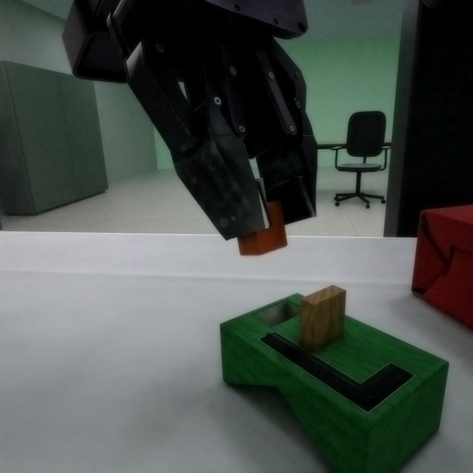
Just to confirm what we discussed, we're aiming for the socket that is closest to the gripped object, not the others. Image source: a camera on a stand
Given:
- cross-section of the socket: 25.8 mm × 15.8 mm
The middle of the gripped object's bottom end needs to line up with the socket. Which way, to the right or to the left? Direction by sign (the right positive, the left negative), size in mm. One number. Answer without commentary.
7.4
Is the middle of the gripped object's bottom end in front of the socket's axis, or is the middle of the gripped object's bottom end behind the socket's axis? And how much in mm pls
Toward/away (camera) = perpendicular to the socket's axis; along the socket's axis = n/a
in front, 5.7 mm
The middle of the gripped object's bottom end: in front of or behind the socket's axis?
in front
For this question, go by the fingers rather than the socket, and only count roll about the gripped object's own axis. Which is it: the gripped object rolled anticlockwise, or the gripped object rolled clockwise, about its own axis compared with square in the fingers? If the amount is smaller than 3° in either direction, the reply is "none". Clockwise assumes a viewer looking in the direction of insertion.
none
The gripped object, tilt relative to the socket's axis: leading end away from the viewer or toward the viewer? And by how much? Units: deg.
toward, 11°
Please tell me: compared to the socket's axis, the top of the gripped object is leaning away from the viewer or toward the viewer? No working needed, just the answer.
away
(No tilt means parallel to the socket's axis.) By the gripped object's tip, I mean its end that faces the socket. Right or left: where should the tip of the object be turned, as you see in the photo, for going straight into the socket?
left
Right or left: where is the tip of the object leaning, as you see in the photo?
right
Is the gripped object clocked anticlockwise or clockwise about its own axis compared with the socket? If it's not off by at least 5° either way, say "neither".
anticlockwise
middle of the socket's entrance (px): [279, 312]
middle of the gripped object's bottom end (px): [264, 251]
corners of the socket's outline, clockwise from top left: [250, 314], [286, 299], [308, 310], [271, 327]
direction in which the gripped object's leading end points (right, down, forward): [0.17, 0.98, 0.09]
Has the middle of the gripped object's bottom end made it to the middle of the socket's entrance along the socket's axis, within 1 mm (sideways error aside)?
no
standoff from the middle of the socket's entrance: 36.5 mm
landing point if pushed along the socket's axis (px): [265, 317]
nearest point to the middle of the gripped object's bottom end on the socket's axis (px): [279, 248]
